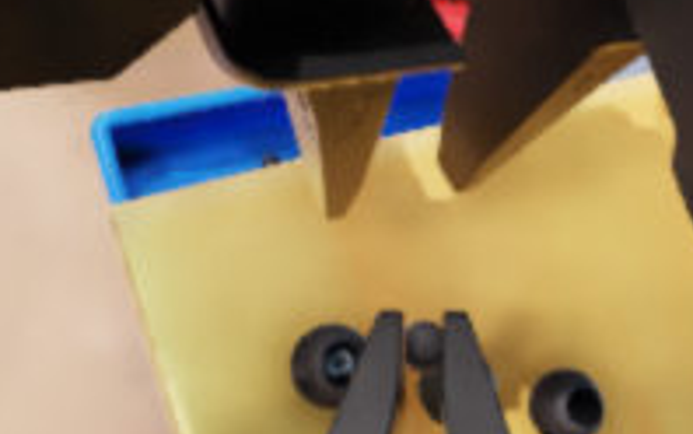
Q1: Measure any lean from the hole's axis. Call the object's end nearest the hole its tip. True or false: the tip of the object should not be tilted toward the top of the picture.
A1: False
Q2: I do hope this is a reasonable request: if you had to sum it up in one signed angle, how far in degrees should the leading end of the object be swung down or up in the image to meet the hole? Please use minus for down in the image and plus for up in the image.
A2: +10°
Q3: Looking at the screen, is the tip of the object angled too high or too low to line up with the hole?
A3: Too low
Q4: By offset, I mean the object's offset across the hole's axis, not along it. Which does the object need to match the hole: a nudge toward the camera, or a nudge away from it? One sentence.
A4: It needs a nudge toward the camera.
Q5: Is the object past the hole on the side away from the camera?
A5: Yes
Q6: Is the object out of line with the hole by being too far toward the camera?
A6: No
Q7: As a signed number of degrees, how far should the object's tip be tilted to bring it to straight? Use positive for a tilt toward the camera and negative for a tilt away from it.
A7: +23°
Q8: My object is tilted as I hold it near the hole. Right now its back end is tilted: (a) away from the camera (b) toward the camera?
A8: b
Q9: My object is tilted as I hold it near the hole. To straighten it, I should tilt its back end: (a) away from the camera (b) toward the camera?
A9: a
